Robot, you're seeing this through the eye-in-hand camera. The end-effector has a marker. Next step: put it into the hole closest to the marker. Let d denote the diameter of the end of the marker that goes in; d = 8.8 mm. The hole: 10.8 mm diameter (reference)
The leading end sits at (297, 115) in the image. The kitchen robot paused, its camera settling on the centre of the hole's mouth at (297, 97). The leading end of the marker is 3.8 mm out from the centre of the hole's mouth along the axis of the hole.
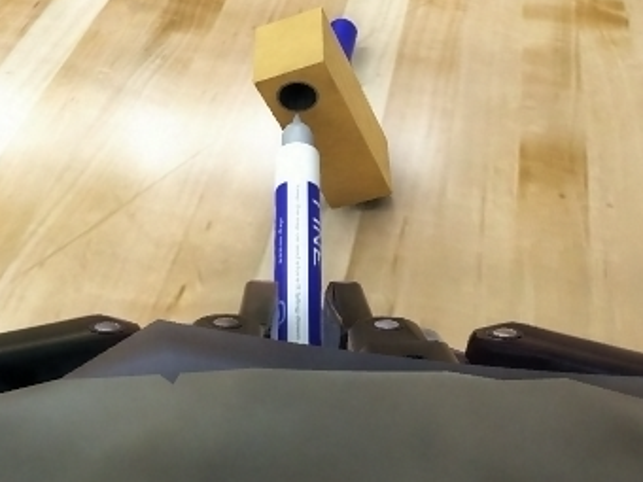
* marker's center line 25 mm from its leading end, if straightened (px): (296, 182)
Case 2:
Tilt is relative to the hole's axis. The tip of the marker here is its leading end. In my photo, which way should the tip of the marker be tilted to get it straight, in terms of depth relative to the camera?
Away from the camera
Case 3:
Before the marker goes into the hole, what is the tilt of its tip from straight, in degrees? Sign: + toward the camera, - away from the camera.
+3.8°
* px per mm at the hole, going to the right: 3.5
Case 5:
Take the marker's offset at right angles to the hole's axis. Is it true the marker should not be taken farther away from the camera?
Yes
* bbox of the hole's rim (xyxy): [278, 83, 316, 110]
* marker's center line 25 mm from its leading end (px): (297, 186)
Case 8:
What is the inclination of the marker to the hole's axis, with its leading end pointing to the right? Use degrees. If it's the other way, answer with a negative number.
-0.8
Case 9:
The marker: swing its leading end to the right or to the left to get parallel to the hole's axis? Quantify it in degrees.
right, 0.8°
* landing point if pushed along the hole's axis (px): (297, 105)
